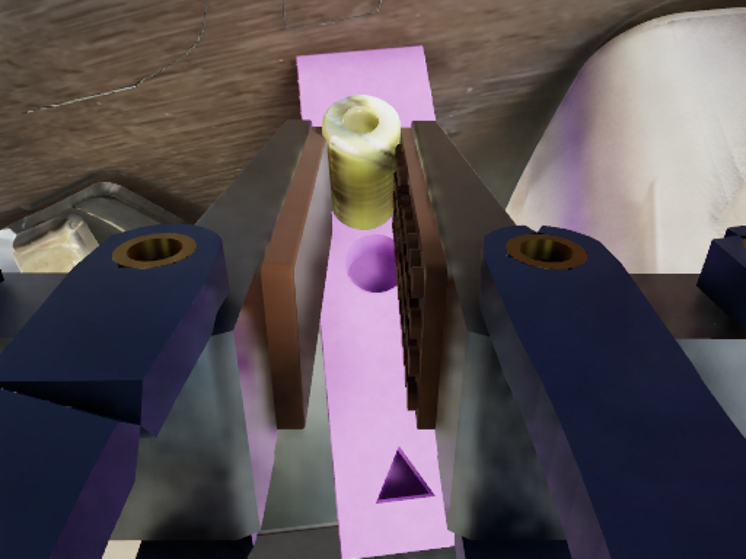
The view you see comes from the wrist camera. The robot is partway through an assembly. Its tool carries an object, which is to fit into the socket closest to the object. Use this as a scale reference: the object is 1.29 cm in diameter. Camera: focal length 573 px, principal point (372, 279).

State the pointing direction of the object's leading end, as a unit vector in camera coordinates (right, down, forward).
[0.00, 0.49, 0.87]
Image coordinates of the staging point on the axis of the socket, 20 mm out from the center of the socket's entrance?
(377, 233)
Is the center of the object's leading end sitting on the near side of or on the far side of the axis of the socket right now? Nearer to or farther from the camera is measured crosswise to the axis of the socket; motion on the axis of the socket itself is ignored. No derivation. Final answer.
near side
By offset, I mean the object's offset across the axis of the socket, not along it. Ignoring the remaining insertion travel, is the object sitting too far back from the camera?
No.
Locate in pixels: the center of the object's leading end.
(363, 205)
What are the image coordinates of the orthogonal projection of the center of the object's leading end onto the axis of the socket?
(380, 196)
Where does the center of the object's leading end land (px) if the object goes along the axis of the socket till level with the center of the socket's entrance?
(363, 269)
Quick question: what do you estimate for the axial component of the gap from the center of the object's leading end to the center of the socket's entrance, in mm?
38 mm
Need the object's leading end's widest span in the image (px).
65 px
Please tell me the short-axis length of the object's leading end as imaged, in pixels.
53 px
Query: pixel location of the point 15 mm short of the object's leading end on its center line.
(362, 153)
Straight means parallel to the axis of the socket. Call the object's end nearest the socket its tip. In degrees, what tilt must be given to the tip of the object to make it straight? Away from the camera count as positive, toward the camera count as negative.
+10.8°
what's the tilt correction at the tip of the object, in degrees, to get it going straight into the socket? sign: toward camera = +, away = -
-10.8°
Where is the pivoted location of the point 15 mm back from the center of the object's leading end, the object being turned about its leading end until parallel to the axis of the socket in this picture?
(363, 166)
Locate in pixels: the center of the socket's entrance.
(376, 262)
